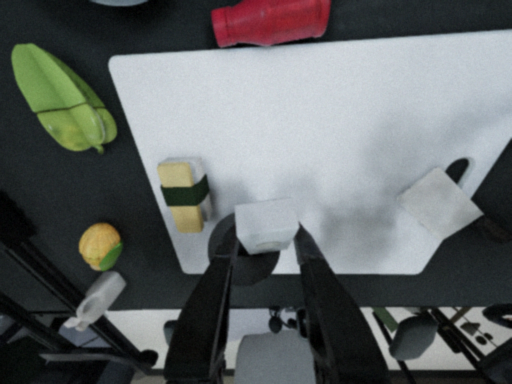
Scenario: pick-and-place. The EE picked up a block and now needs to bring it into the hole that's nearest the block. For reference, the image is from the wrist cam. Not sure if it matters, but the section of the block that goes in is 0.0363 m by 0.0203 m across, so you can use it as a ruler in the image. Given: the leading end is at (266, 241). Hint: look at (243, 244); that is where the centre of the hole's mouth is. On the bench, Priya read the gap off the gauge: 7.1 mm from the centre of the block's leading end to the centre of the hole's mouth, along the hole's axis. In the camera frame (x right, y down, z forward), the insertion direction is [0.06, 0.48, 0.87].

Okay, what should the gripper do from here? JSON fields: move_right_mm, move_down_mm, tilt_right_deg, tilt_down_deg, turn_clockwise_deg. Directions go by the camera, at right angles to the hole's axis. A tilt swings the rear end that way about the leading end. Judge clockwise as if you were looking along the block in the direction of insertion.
{"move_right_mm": -22.9, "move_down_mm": 1.3, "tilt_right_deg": 0, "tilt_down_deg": 0, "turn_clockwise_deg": 7}
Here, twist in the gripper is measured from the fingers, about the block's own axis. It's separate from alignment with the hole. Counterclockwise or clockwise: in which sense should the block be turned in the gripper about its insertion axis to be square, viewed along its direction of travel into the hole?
Clockwise
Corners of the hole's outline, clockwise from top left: (225, 233), (262, 233), (263, 256), (223, 256)
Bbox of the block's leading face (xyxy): [246, 228, 287, 254]
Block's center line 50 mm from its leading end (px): (266, 225)
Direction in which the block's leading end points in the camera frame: [0.07, 0.48, 0.88]
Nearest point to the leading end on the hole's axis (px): (242, 242)
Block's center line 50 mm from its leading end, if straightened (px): (266, 224)
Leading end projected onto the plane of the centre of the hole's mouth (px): (266, 242)
